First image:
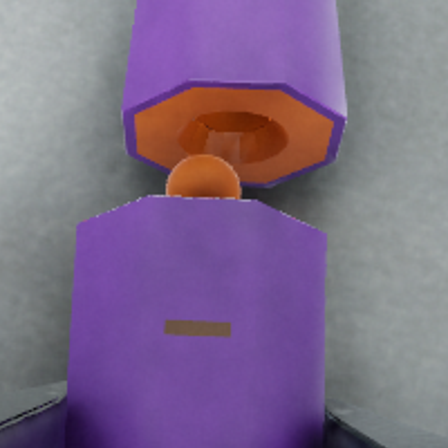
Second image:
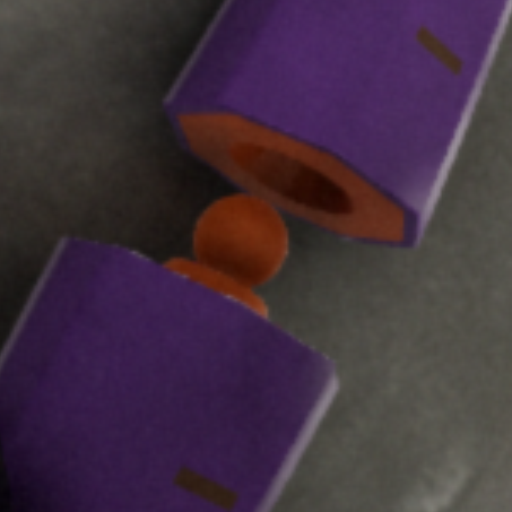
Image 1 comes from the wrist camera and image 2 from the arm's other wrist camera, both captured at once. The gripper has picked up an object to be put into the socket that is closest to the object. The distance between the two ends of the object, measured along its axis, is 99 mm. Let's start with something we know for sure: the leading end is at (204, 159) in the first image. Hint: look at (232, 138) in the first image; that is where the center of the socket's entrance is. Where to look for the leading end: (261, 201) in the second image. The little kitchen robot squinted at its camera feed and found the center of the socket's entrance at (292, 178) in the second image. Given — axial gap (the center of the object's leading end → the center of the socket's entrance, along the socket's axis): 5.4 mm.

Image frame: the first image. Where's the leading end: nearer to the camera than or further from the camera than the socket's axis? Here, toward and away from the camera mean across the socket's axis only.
Nearer
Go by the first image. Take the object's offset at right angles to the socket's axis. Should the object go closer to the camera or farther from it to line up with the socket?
Farther
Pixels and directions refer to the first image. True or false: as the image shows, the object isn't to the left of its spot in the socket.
False
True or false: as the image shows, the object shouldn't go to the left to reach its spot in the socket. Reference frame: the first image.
True
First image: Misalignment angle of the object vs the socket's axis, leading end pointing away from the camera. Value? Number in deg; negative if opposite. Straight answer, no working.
1.7
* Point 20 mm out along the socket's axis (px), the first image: (230, 256)
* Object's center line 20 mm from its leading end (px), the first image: (199, 281)
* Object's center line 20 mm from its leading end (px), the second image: (182, 351)
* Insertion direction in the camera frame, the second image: [0.48, -0.81, 0.33]
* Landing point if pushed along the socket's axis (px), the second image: (282, 161)
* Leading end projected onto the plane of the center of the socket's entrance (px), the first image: (205, 127)
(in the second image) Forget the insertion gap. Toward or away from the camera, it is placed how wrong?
Too much toward the camera
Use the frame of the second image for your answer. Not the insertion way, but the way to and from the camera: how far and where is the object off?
4.8 mm too close to the camera
